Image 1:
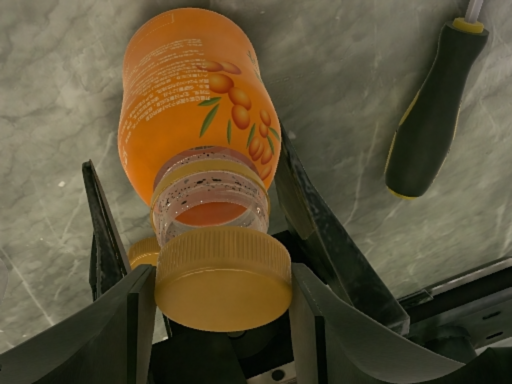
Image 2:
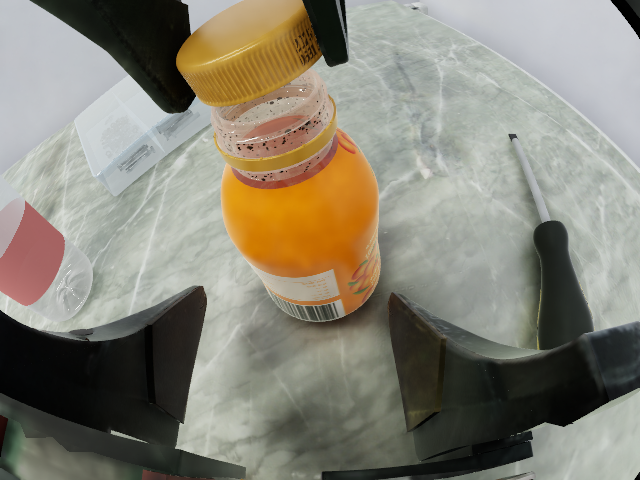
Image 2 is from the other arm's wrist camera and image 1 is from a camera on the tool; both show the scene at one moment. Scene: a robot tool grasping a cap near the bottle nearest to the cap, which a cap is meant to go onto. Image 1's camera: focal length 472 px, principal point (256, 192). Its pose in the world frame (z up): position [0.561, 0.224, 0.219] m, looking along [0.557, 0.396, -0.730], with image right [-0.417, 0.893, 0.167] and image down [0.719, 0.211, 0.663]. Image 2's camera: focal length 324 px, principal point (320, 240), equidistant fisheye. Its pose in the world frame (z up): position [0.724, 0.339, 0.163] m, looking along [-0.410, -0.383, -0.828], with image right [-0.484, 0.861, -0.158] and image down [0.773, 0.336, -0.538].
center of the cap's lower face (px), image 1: (224, 265)
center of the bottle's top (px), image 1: (214, 237)
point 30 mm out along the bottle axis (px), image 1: (226, 317)
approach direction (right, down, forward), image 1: [-0.17, -0.66, 0.73]
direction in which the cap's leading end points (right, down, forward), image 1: [-0.03, -0.75, 0.66]
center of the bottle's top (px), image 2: (264, 90)
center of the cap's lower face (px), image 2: (259, 57)
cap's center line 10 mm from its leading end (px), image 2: (244, 29)
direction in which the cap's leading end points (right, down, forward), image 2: [0.30, 0.43, 0.85]
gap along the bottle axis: 11 mm
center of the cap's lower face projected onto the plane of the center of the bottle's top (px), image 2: (269, 90)
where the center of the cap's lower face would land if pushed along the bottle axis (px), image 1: (220, 238)
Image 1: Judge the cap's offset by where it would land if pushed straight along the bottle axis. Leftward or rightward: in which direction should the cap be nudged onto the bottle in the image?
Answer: Leftward
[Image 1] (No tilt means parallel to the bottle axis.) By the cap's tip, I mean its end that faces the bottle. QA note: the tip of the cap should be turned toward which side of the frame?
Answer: Left
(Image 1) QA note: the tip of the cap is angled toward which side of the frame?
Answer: Right
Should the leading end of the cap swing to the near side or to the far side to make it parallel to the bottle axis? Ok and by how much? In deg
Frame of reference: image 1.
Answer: far side, 6 deg
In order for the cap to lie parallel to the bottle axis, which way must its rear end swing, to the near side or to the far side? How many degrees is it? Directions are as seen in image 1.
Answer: near side, 6 deg
